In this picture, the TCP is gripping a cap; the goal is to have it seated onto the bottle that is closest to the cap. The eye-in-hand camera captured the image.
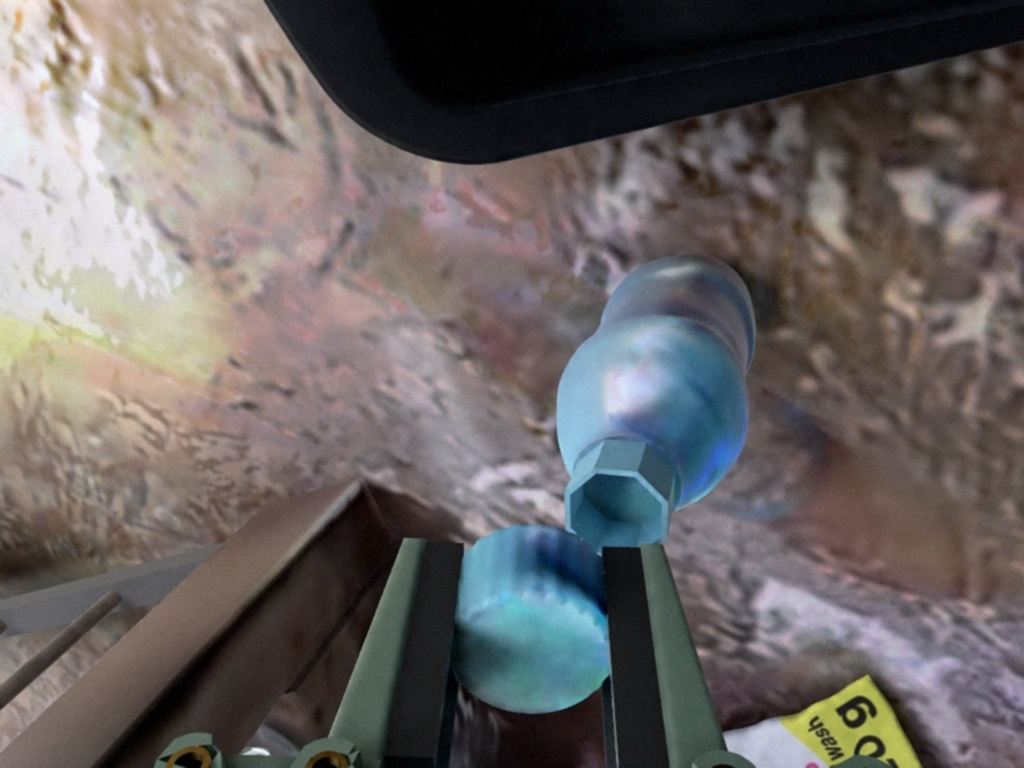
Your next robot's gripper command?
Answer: Tilt the cap's back end 14° left and 3° closer to the camera, pivoting on its leading end. Move the cap 11.5 mm right. Then push it straight on.

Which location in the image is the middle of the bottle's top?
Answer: (615, 516)

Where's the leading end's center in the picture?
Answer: (532, 585)

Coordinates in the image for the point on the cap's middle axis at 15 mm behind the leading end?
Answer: (531, 640)

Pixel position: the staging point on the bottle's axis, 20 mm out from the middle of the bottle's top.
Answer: (600, 562)

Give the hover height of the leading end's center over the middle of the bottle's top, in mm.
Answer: 37.4 mm

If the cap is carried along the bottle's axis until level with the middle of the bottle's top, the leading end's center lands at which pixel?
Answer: (571, 496)

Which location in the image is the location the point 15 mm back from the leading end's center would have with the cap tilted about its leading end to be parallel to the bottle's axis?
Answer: (512, 631)

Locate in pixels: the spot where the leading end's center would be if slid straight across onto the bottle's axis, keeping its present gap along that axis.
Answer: (585, 609)
